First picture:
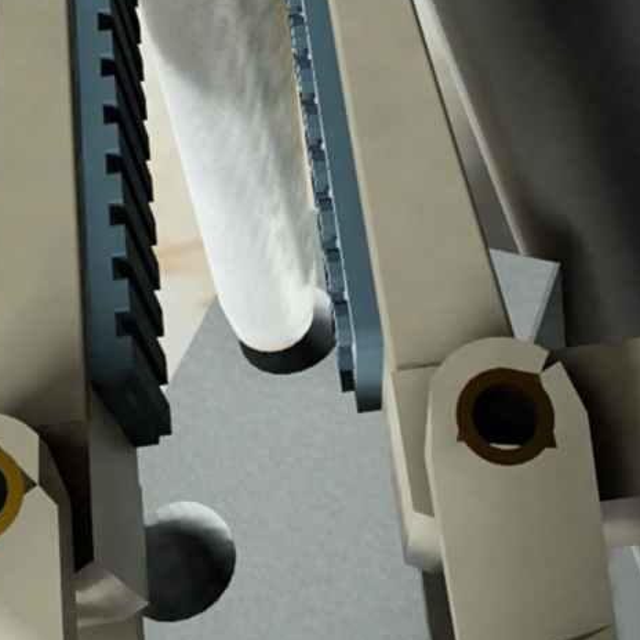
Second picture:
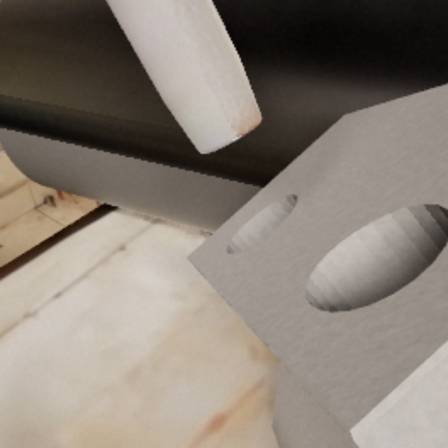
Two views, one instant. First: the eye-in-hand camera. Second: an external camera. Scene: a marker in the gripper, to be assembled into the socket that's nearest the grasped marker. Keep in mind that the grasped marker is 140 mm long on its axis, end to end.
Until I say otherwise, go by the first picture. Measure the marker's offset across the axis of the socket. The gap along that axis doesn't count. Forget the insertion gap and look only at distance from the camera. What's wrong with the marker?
Too close to the camera.
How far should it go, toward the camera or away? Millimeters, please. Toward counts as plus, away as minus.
-9.4 mm
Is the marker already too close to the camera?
Yes
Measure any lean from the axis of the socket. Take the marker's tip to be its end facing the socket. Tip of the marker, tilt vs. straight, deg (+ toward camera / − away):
-10.6°
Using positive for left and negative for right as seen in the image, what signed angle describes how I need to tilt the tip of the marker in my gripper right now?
-4.0°
